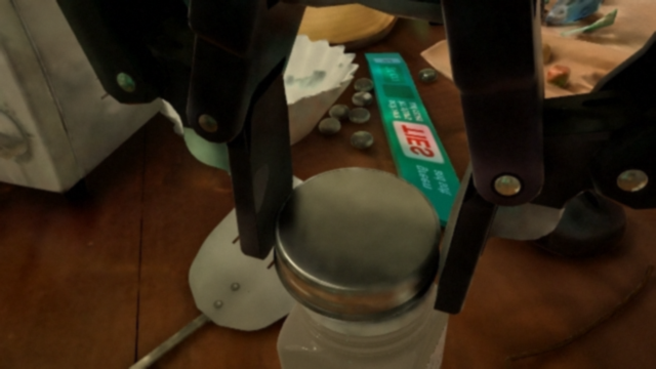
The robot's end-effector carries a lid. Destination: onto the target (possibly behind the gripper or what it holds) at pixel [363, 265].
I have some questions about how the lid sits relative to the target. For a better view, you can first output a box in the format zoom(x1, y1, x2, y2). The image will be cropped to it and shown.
zoom(240, 119, 490, 369)
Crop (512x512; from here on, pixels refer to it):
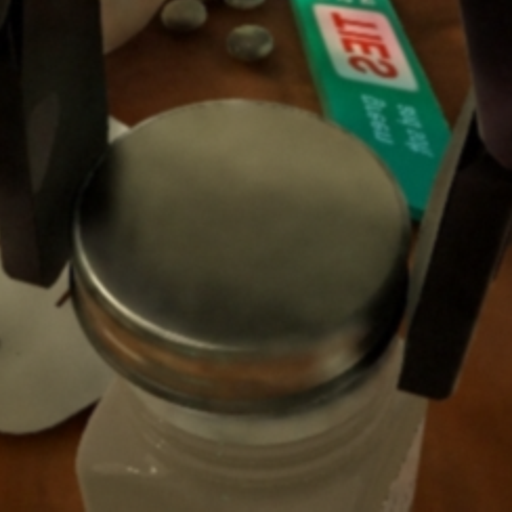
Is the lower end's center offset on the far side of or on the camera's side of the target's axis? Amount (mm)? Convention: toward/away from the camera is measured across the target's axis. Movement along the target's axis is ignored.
far side, 0.5 mm
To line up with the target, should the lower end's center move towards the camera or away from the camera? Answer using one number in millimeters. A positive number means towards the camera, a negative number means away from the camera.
0.5
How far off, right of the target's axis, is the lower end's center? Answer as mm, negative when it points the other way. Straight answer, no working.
-1.9
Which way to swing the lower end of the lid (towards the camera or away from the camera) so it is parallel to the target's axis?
towards
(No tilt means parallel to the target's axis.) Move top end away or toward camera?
away
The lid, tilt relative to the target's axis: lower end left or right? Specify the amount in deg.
left, 3°
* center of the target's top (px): (253, 300)
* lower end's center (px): (237, 267)
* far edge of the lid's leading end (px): (234, 148)
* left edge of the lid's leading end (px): (69, 267)
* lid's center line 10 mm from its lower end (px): (239, 217)
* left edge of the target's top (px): (109, 304)
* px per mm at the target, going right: 7.4
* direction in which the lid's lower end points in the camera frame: [0.02, 0.72, 0.70]
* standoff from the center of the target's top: 5.9 mm
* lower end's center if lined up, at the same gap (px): (252, 269)
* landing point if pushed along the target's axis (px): (239, 297)
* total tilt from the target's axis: 7°
